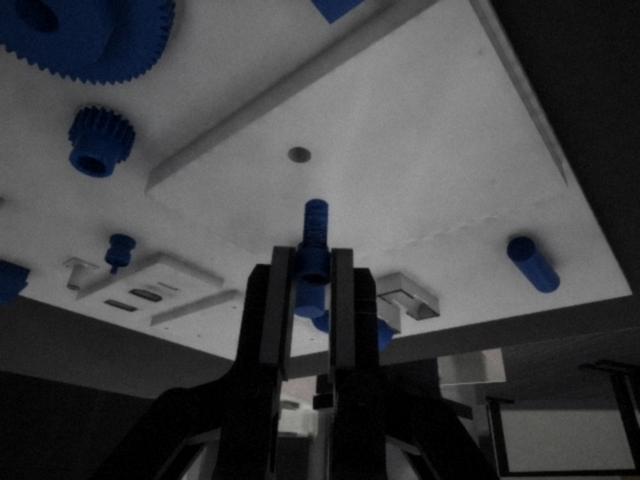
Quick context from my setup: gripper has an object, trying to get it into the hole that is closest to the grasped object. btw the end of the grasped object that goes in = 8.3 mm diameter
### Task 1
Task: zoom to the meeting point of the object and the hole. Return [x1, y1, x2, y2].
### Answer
[230, 110, 420, 300]
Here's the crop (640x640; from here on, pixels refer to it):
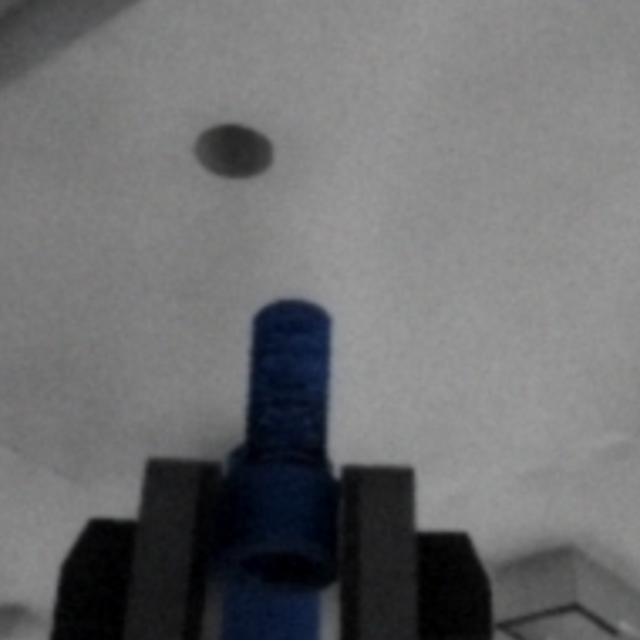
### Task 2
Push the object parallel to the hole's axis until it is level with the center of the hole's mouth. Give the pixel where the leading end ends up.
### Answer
[303, 145]
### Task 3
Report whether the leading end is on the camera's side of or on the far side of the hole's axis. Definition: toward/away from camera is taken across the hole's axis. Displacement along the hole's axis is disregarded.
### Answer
Camera's side
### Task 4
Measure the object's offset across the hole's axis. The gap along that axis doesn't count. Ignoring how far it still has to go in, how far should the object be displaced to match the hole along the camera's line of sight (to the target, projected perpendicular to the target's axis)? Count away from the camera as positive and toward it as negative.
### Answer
+2.4 mm
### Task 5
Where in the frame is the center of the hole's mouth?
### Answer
[233, 153]
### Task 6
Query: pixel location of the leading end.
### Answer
[292, 319]
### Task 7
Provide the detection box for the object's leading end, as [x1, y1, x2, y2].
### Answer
[253, 296, 331, 341]
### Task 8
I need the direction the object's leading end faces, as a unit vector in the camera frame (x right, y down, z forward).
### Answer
[0.05, -0.87, 0.50]
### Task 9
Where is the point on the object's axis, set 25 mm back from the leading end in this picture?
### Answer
[277, 533]
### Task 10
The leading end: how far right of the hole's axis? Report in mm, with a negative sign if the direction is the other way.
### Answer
7.8
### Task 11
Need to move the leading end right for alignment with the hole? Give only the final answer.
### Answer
No
